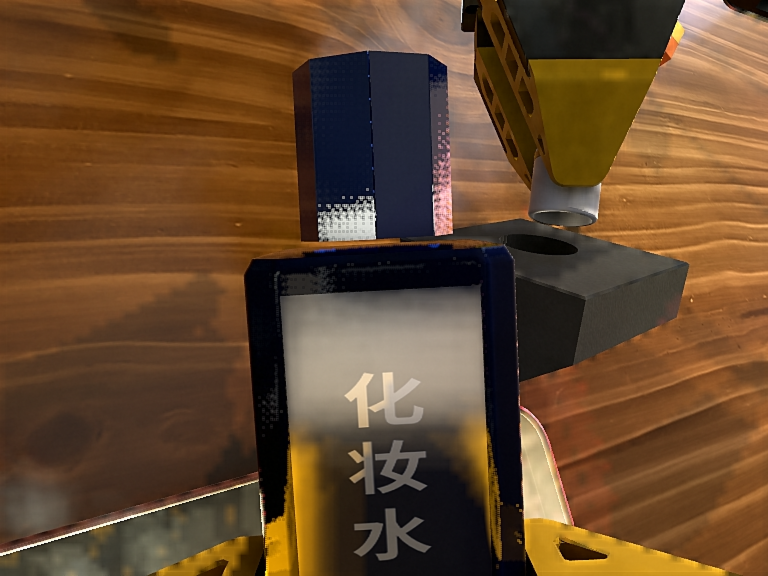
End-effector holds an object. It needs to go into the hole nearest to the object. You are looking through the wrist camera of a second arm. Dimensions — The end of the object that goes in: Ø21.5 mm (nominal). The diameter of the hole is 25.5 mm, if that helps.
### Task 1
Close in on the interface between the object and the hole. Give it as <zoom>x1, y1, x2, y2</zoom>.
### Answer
<zoom>470, 150, 650, 330</zoom>
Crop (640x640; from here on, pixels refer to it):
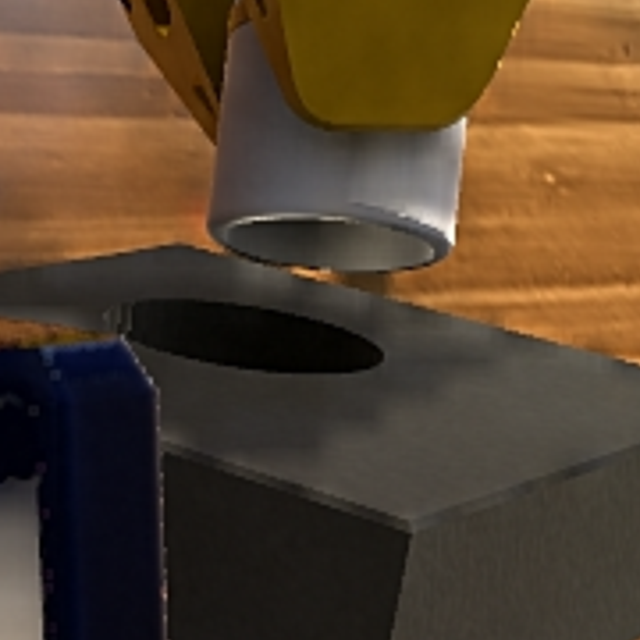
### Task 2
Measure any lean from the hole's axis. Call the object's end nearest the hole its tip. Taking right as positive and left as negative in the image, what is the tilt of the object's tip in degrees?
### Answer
3°
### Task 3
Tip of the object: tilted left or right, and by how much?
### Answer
Right by 3°
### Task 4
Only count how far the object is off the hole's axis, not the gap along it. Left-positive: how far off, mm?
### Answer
-6.0 mm
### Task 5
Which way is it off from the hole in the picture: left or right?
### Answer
Right
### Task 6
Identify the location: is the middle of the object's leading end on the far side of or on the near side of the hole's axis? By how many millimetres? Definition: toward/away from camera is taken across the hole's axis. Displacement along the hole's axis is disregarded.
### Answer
Near side, 0.9 mm
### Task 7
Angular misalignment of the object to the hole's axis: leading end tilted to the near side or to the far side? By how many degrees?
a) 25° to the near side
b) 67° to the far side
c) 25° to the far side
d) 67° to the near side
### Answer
a
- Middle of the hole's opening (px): [242, 335]
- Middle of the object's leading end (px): [327, 245]
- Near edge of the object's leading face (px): [330, 214]
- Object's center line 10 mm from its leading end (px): [339, 137]
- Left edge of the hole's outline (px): [103, 313]
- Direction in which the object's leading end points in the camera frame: [-0.14, 0.98, -0.12]
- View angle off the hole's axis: 77°
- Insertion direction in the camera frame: [-0.10, 0.95, 0.31]
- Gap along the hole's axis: 9.5 mm
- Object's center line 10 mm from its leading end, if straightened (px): [346, 134]
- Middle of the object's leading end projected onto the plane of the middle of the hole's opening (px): [308, 347]
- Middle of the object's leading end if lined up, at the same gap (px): [259, 233]
